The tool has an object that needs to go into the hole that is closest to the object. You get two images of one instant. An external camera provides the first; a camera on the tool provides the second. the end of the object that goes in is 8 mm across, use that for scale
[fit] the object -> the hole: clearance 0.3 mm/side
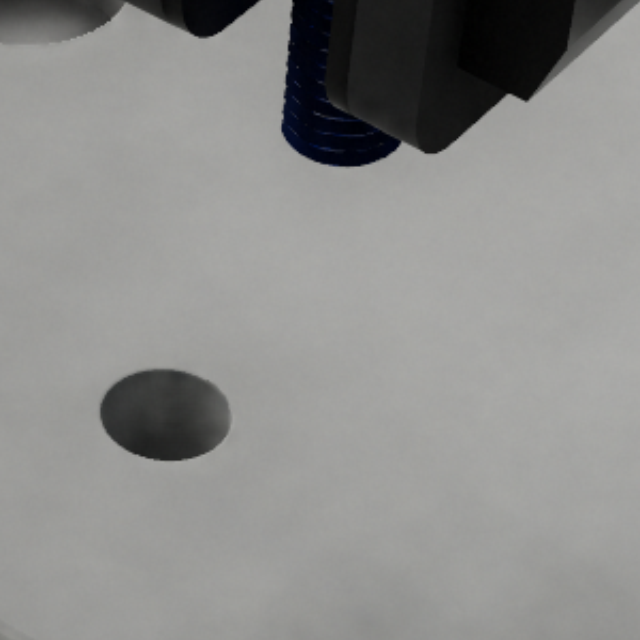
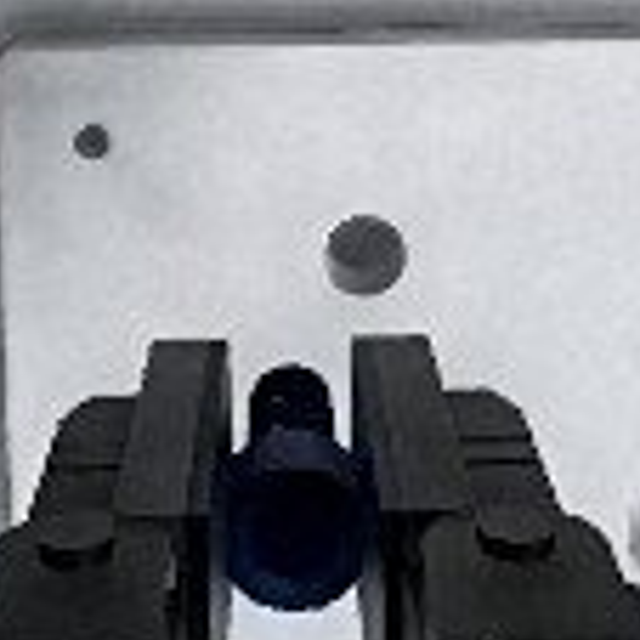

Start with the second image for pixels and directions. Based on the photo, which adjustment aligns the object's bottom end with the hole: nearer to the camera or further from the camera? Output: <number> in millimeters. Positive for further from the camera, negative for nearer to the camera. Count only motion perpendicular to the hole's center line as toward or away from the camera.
-6
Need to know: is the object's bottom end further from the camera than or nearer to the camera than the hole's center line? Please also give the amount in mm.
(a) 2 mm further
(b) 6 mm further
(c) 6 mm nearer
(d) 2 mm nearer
b
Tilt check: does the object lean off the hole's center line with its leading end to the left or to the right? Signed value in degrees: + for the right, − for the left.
-1
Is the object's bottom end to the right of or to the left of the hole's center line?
Left
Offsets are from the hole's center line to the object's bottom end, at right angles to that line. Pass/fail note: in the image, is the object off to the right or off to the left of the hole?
Off to the left
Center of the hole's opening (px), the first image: [166, 413]
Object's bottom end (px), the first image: [343, 129]
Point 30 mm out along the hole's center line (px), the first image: [191, 74]
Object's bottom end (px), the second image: [290, 403]
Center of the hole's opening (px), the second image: [363, 256]
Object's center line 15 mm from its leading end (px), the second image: [292, 470]
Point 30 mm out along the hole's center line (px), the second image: [375, 355]
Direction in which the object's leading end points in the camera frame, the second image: [-0.01, -0.18, 0.98]
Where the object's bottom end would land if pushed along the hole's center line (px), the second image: [291, 313]
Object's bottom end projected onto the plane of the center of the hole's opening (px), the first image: [311, 416]
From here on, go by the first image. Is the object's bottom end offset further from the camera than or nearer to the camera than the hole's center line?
Further
